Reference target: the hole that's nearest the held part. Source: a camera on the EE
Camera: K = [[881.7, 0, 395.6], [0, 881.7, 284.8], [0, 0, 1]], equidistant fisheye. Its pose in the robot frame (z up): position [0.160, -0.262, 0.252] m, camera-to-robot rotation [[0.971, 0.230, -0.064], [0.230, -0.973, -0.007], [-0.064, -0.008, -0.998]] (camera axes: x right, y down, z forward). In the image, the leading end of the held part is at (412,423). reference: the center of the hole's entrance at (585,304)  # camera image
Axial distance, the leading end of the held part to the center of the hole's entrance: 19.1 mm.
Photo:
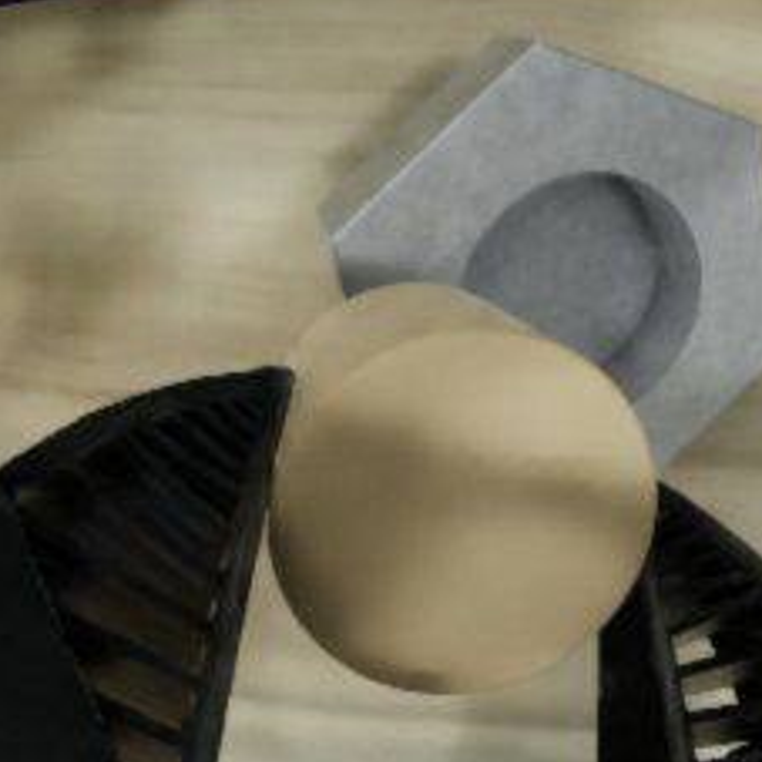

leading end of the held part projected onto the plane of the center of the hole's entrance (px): (395,385)
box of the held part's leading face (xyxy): [269, 281, 549, 553]
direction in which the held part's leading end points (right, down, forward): [-0.13, -0.11, 0.98]
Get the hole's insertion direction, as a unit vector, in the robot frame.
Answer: [-0.31, 0.24, -0.92]
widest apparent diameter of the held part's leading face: 282 px
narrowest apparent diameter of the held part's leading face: 267 px
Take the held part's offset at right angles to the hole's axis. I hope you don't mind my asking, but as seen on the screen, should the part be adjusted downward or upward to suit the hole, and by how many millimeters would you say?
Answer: Upward, 16.3 mm
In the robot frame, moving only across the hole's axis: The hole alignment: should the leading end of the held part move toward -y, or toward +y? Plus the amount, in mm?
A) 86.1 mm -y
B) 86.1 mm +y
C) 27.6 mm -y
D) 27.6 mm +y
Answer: D
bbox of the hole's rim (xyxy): [455, 171, 701, 424]
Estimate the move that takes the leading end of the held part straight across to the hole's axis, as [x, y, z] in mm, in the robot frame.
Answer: [38.0, 27.6, -5.5]
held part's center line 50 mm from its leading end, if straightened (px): (478,565)
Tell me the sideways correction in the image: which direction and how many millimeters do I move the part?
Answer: Right, 44.4 mm
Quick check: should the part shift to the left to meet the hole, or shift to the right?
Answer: It should shift to the right.
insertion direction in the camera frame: [-0.19, -0.30, 0.93]
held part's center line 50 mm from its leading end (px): (462,510)
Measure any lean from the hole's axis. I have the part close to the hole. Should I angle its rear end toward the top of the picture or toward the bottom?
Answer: Bottom
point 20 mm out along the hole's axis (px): (621,334)
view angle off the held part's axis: 18°
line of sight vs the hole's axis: 30°
